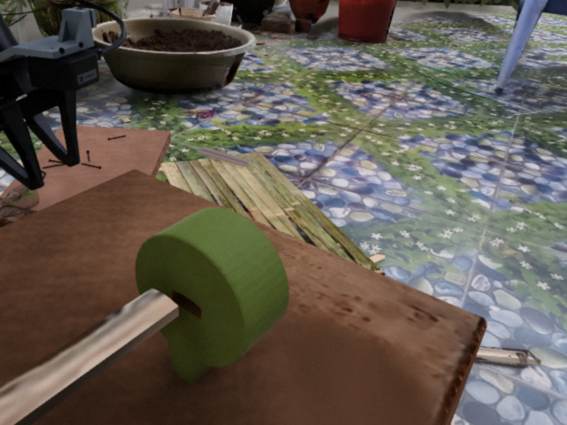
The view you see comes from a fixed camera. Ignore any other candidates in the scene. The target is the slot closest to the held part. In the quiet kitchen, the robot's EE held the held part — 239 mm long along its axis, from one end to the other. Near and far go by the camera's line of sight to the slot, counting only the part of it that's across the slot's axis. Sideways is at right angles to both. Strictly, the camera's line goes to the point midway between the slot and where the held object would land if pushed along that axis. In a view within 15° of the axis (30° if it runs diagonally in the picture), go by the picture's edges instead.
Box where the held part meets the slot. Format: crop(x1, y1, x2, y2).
crop(60, 210, 230, 380)
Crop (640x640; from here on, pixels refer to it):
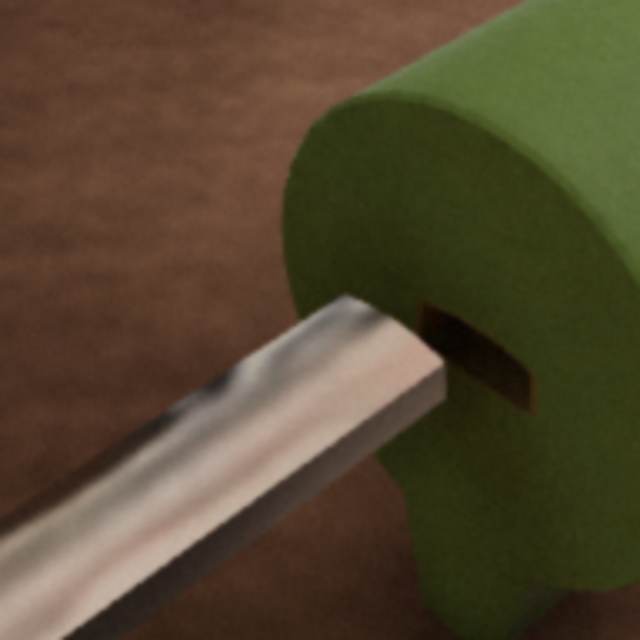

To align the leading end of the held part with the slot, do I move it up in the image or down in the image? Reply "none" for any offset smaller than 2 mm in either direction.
Down

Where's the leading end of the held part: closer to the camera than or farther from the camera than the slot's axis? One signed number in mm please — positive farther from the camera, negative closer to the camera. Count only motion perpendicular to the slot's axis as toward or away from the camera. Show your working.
Leading end at [393, 340], slot at [475, 353]
Gap along the axis ≈ 5.4 mm
Pushed straight in, it lands at [437, 310]
Its miss has a component of 6.4 px farther from the camera
Scale that way ≈ 6.28 px/mm
Offset = 6.4 / 6.28 = 1.0 mm
Final answer: 1.0

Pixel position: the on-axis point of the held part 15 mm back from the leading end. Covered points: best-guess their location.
[258, 433]

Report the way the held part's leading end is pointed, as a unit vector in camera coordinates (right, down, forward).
[0.57, -0.38, 0.73]

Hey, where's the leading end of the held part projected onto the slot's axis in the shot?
[432, 384]
